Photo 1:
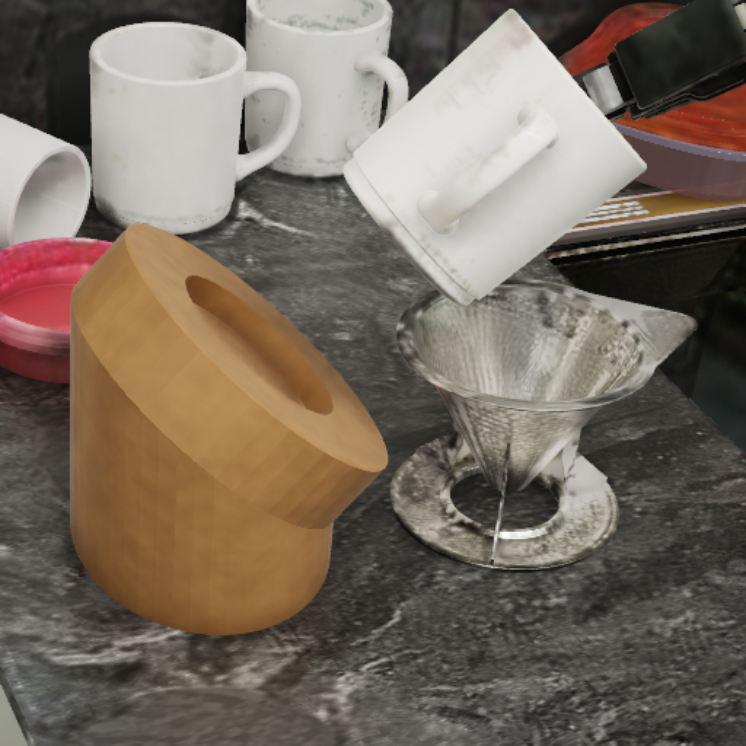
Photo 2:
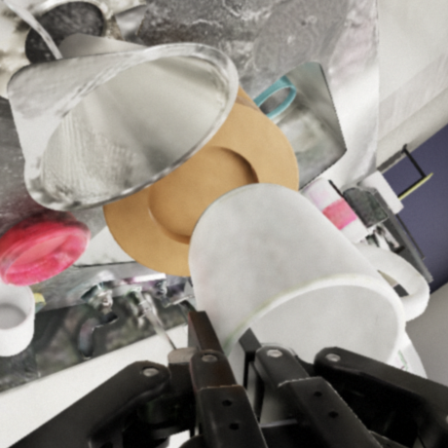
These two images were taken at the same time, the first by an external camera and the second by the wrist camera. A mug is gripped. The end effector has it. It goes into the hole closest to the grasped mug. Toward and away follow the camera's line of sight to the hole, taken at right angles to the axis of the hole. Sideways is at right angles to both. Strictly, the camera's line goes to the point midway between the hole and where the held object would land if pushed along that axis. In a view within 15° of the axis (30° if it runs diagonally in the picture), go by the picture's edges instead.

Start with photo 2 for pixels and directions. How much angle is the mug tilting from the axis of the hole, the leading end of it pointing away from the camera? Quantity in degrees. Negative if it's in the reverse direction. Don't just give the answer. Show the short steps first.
If it were straight, the mug would be seen about 41° from end-on
It's seen about 35° from end-on
Its tail end leans 41 - 35 = 6° closer to the camera, so its leading end points farther from the camera
So: 6

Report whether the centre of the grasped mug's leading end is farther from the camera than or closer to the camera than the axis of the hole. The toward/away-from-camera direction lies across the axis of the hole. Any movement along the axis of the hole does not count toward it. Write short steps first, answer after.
Photo 2: leading end at (254, 243), hole at (205, 198)
Photo 1: leading end at (402, 238), hole at (260, 344)
Let g be the gap along the axis, d the offset away from photo 2's camera, and s the offset to the right in photo 2
s ≈ 15.1 mm
In photo 2 it looks 32.9 mm out along the axis: 0.54 g + 0.84 d - 0.04 s = 32.9
In photo 1 it looks 68.0 mm out along the axis: 0.97 g - 0.08 d - 0.22 s = 68.0
Solving: g = 72.9 mm, d = -7.0 mm
So: Closer

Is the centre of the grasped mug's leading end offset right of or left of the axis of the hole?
Right

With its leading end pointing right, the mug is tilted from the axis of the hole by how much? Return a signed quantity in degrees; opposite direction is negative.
0
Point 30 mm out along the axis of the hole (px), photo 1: (310, 291)
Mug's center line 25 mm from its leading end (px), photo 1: (450, 196)
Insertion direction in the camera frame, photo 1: [-0.68, 0.71, 0.21]
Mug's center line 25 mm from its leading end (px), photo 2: (267, 269)
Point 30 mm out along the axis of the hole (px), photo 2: (215, 222)
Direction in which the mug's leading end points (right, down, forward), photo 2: [-0.04, -0.57, 0.82]
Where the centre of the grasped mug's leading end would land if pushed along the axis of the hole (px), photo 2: (220, 181)
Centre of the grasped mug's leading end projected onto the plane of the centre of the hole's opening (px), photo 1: (277, 370)
